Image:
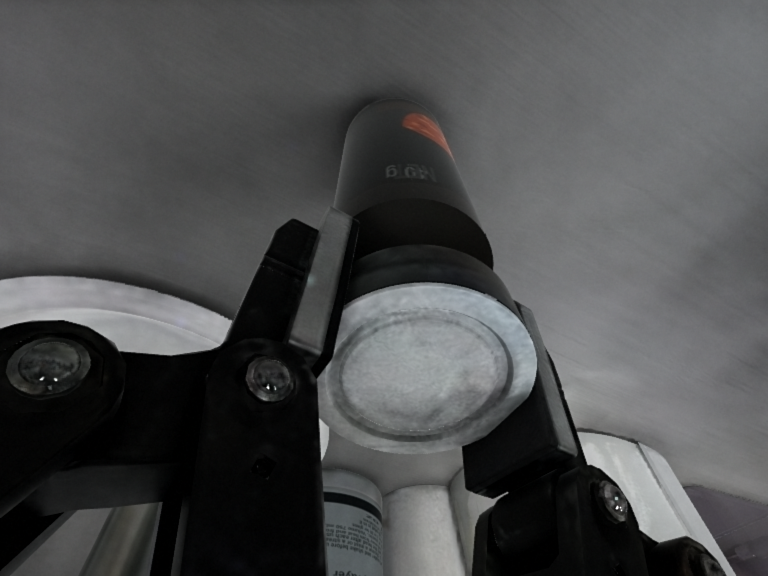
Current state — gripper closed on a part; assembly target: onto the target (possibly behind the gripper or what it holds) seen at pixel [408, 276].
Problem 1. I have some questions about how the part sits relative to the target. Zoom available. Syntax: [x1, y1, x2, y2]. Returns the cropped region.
[210, 90, 540, 420]
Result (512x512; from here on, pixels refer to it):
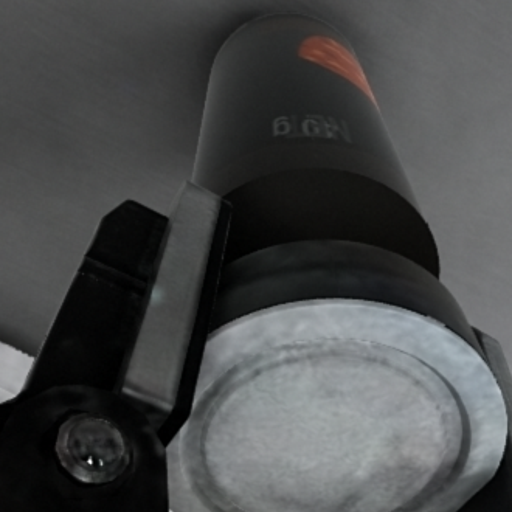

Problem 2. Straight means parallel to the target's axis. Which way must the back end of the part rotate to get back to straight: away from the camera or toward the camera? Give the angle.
Away from the camera, 4°

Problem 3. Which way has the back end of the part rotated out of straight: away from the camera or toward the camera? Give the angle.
Toward the camera, 4°
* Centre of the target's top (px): (307, 289)
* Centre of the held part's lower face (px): (315, 380)
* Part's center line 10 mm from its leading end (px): (321, 436)
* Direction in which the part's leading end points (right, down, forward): [-0.01, -0.55, 0.84]
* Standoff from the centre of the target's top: 20 mm
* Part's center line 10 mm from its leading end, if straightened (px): (321, 440)
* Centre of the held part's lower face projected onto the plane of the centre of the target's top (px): (305, 289)
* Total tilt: 4°
